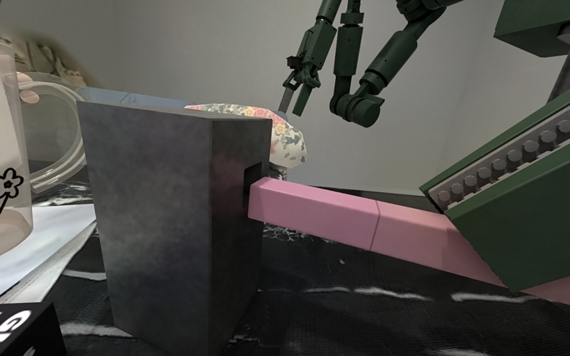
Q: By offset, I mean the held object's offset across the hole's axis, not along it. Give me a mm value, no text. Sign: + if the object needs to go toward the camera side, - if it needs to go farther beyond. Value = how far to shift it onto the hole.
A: 2.1
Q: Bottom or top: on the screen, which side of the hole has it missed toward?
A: bottom
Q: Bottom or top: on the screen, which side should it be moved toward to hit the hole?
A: top
